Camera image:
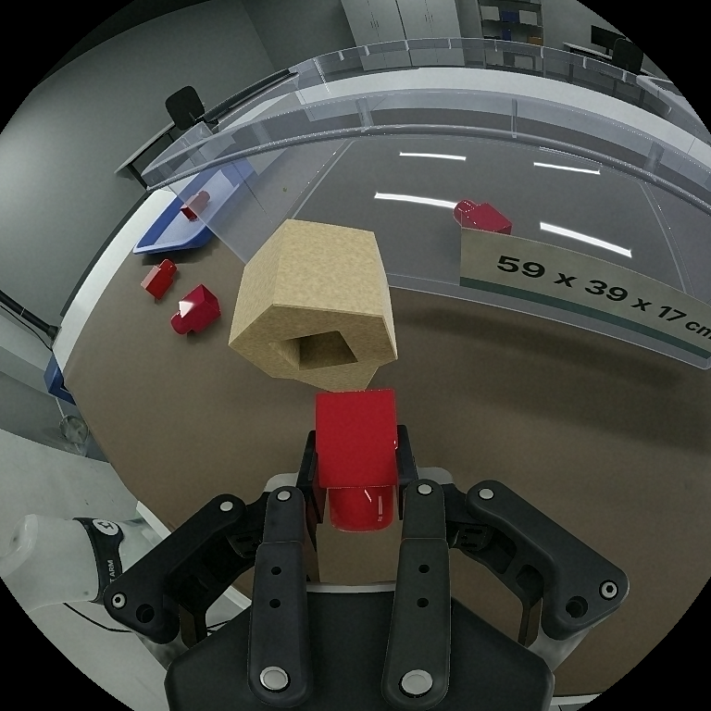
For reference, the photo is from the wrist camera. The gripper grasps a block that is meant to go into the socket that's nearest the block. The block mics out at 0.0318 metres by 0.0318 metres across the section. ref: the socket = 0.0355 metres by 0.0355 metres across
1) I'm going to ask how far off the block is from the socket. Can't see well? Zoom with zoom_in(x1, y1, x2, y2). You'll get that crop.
zoom_in(200, 320, 550, 670)
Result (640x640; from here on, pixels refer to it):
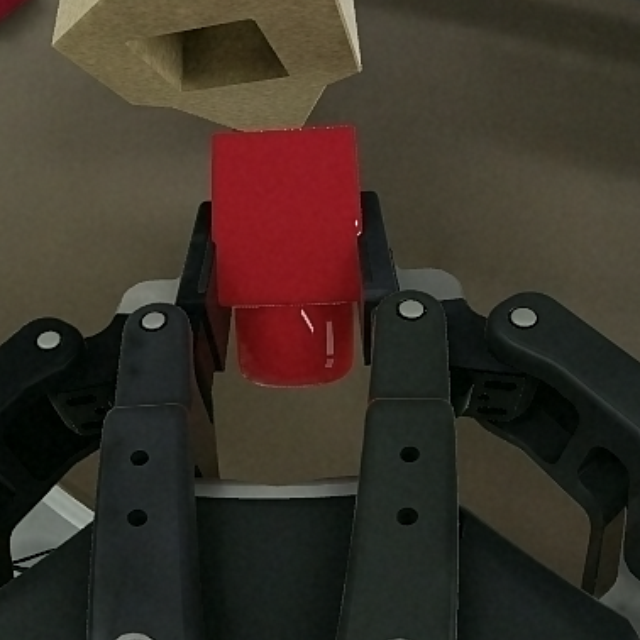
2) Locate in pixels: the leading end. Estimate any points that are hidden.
[287, 148]
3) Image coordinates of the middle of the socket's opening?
[211, 60]
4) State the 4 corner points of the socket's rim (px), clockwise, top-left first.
[123, 42], [253, 18], [290, 76], [180, 92]
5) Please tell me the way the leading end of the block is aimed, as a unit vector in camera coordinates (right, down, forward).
[-0.04, -0.91, 0.41]
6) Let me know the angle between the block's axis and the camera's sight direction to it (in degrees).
75°
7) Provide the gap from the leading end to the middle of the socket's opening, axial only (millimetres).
26.7 mm
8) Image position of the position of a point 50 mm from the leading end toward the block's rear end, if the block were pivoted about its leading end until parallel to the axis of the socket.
[297, 353]
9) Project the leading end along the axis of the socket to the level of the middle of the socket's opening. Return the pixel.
[283, 51]
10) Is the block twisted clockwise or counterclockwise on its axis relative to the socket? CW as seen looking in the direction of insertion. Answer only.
Clockwise
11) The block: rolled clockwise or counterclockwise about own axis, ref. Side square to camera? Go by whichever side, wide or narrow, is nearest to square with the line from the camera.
Counterclockwise
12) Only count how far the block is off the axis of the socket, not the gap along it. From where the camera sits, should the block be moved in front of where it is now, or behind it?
behind
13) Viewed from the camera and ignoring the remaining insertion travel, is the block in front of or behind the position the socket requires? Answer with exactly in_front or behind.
in_front
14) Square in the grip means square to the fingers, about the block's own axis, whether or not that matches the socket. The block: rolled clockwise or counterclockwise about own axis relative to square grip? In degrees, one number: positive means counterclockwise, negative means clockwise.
0
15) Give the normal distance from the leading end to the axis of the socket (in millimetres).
19.9 mm
